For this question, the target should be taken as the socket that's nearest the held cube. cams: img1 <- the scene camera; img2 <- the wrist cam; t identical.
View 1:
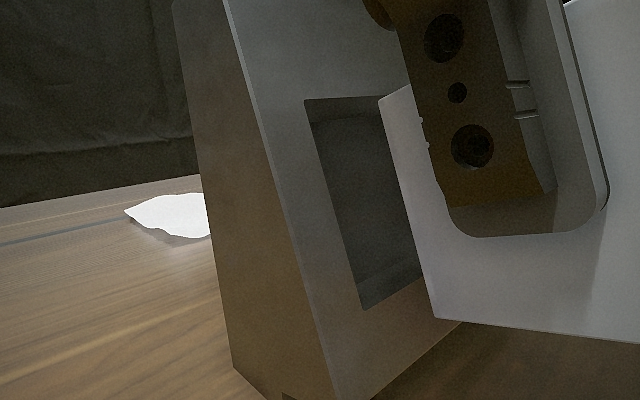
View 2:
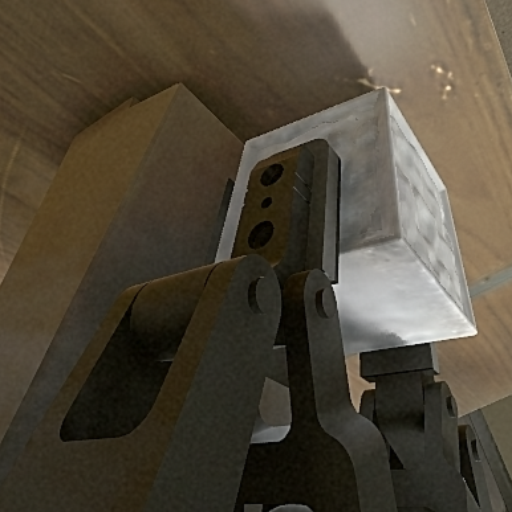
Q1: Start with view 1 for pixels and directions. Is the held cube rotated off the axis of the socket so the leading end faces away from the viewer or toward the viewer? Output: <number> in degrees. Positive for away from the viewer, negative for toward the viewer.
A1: +1
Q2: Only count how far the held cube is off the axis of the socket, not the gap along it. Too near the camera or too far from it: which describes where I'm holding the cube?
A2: Too far from it.
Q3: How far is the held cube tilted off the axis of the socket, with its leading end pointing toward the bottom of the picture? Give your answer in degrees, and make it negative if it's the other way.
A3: -1
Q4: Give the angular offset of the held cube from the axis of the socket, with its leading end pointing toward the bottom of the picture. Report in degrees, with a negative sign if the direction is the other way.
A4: -1
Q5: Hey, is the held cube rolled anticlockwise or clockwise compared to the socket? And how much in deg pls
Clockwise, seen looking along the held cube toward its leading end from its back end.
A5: clockwise, 1 degree
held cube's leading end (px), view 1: (465, 187)
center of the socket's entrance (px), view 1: (404, 183)
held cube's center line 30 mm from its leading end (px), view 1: (599, 160)
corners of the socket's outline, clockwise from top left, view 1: (302, 99), (433, 92), (476, 243), (363, 312)
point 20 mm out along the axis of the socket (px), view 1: (469, 166)
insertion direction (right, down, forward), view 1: [-0.60, 0.17, 0.78]
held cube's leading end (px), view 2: (279, 247)
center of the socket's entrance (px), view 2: (262, 282)
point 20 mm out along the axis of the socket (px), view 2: (312, 270)
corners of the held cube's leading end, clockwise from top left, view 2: (244, 140), (324, 222), (315, 360), (204, 288)
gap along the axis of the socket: 12 mm
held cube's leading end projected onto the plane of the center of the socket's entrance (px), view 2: (249, 255)
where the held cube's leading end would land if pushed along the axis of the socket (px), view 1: (427, 195)
